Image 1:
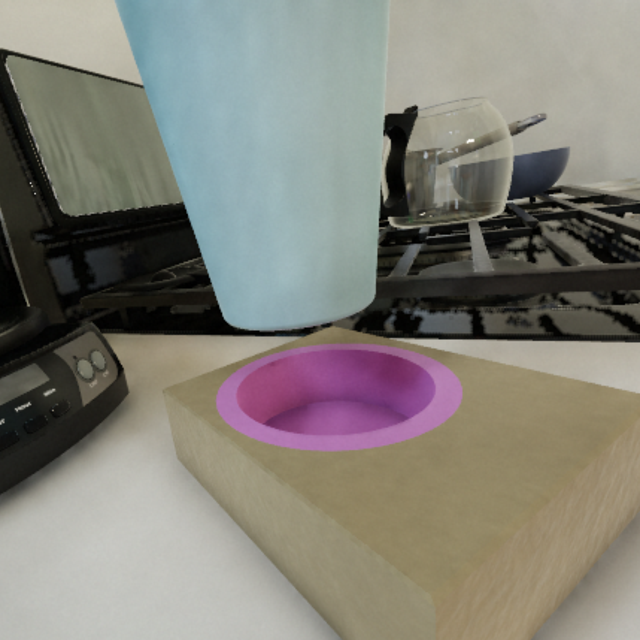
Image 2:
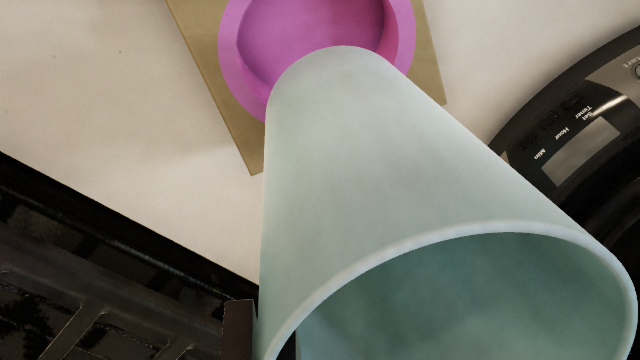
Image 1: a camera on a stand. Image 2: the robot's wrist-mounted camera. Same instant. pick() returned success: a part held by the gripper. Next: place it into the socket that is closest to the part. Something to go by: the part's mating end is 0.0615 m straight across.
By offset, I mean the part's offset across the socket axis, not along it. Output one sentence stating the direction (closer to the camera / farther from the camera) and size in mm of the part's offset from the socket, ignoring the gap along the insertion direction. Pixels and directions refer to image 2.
The part is 16.0 mm farther from the camera.
